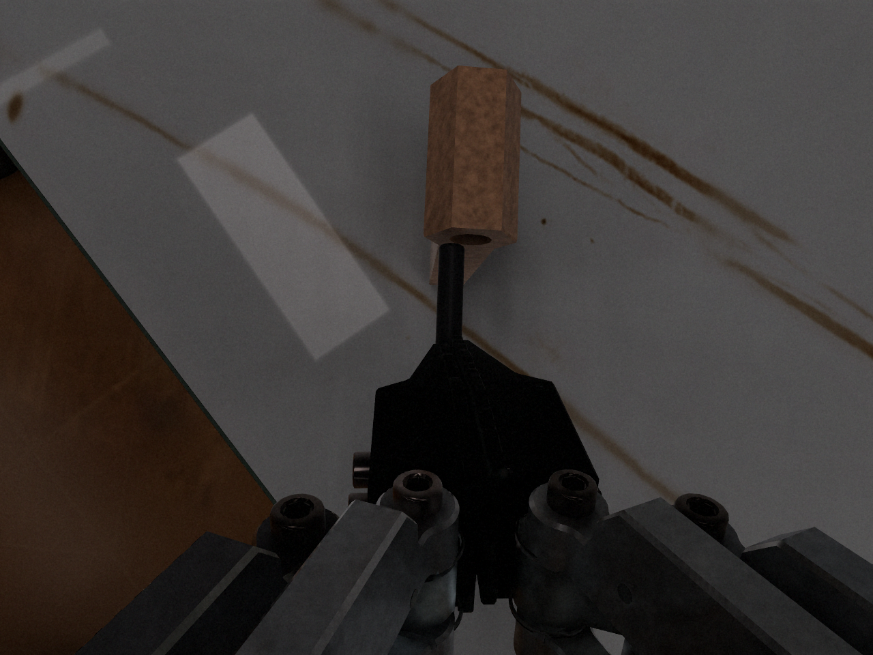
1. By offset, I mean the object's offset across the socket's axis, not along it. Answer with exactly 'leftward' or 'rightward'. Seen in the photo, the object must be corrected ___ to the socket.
rightward
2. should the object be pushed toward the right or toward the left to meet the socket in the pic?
toward the right
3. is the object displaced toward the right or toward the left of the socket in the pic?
toward the left
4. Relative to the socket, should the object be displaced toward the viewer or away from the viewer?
Away from the viewer
